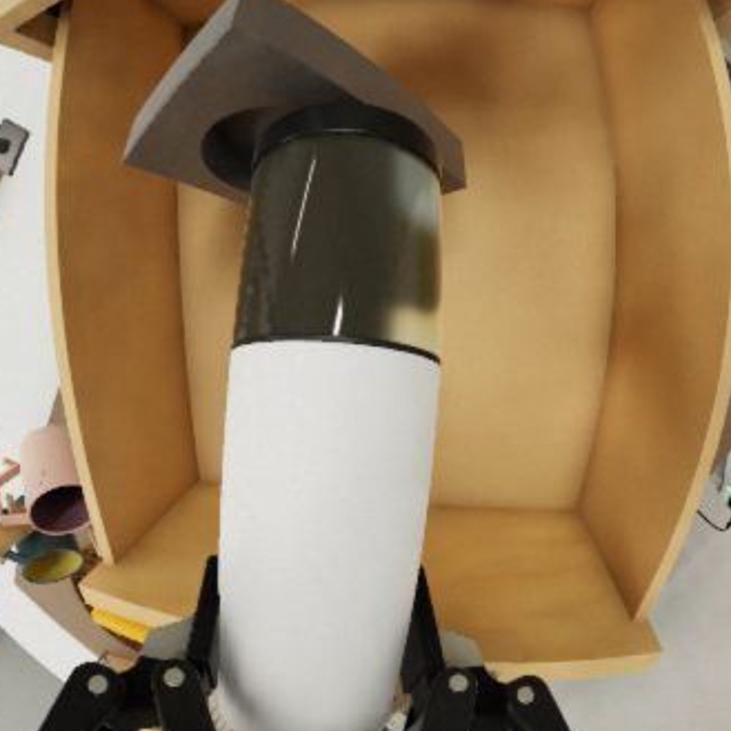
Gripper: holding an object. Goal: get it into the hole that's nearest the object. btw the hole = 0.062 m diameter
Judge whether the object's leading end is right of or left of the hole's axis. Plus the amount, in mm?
Right, 22.9 mm
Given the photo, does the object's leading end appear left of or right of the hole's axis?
Right
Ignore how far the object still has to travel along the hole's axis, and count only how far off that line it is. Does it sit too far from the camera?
No.
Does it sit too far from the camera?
No.
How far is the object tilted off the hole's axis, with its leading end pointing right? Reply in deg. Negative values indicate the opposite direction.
-0.3
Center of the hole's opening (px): (282, 159)
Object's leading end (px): (347, 161)
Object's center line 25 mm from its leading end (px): (344, 225)
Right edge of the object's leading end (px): (436, 175)
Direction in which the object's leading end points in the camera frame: [0.08, -1.00, 0.03]
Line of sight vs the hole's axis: 54.5 degrees
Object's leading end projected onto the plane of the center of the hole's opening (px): (348, 138)
